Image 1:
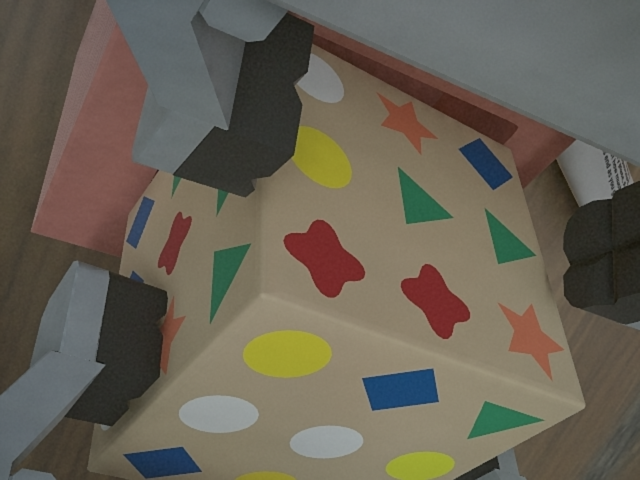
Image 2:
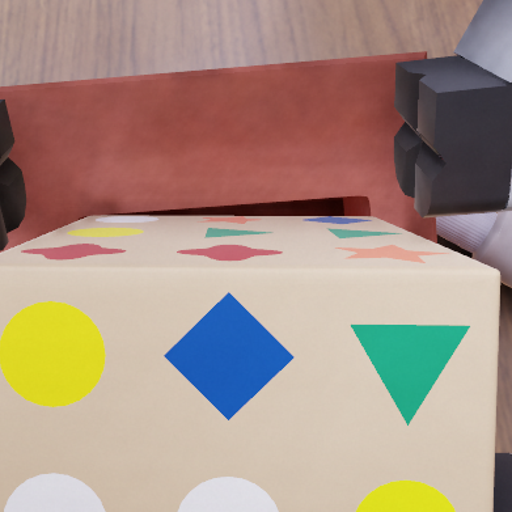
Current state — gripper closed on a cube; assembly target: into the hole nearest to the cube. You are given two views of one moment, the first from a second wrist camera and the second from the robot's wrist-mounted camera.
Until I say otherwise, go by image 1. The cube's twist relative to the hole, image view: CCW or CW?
CW
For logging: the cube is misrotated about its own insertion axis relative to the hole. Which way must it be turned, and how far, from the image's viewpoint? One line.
counterclockwise 4 degrees
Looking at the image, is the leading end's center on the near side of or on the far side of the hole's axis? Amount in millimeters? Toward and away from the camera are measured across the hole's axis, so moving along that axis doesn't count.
far side, 0.4 mm
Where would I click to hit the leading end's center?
(313, 181)
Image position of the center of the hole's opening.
(317, 173)
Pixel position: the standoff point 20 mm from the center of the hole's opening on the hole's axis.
(321, 249)
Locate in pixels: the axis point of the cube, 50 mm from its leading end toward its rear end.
(324, 404)
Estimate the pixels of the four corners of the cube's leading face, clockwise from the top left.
(264, 14), (512, 147), (347, 294), (127, 213)
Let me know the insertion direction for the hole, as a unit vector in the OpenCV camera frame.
[-0.04, -0.77, 0.64]
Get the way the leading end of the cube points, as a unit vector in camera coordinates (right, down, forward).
[-0.04, -0.76, 0.64]
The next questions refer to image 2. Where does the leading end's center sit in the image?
(230, 356)
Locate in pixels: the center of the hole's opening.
(232, 349)
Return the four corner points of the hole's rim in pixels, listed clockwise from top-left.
(76, 216), (369, 194), (386, 480), (102, 497)
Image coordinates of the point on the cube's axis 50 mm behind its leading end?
(228, 495)
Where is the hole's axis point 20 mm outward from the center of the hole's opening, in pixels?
(233, 387)
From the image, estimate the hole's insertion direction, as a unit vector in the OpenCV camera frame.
[0.03, -0.07, 1.00]
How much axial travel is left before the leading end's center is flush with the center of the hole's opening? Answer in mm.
1.9 mm
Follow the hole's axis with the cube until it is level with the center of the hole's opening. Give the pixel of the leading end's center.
(230, 353)
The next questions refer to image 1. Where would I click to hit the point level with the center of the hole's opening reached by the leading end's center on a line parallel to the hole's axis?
(313, 175)
